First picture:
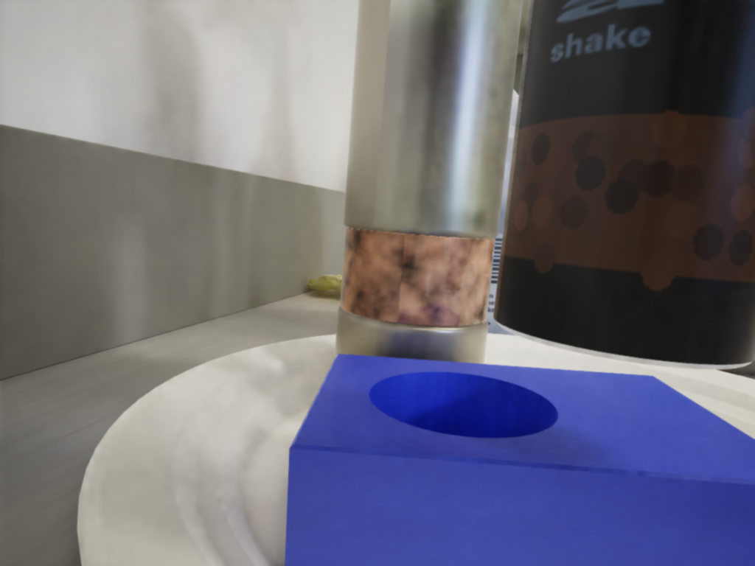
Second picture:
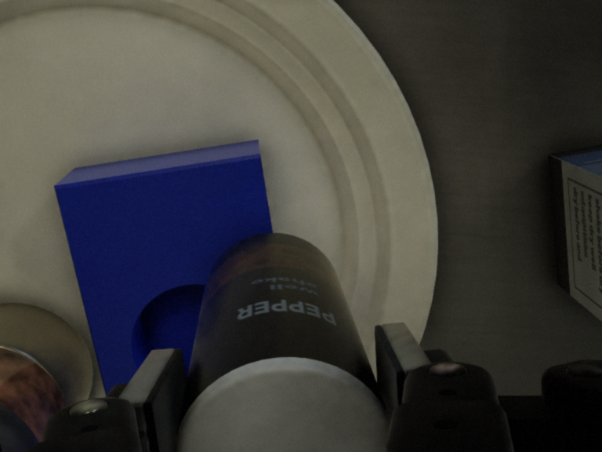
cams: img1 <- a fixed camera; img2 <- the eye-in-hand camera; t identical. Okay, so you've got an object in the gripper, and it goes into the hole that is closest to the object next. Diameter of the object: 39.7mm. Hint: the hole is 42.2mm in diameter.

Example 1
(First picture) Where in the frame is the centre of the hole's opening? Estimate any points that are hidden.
(461, 399)
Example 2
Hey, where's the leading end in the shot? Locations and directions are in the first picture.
(612, 336)
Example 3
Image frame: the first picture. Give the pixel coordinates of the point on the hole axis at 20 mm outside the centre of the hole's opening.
(467, 313)
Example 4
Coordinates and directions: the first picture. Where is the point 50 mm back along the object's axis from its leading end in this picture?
(656, 28)
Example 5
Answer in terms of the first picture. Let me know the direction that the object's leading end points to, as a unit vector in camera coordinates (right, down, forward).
[-0.09, 0.99, 0.12]
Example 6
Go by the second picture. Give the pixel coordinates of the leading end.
(272, 298)
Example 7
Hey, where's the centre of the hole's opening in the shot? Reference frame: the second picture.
(196, 344)
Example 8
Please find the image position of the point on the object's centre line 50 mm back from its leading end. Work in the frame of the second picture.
(278, 375)
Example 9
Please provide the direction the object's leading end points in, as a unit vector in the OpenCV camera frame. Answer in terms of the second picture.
[-0.07, -0.25, 0.97]
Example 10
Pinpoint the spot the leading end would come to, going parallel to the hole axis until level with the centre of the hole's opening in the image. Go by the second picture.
(270, 272)
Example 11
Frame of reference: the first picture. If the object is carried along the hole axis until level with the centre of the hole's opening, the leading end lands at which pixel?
(597, 461)
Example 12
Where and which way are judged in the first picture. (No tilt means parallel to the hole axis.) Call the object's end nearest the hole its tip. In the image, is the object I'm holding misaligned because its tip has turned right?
No
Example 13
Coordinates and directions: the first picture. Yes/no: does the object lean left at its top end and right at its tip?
no
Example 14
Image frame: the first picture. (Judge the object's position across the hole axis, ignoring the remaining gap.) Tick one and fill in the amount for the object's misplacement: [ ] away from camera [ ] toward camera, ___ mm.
Toward camera, 21.6 mm
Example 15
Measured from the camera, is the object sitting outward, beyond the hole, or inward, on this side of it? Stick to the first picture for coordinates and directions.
Inward
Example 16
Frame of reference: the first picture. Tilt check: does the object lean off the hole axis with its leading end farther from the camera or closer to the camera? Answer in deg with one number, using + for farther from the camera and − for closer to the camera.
-1
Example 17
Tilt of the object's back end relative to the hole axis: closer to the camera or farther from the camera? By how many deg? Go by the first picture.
Farther, 1°
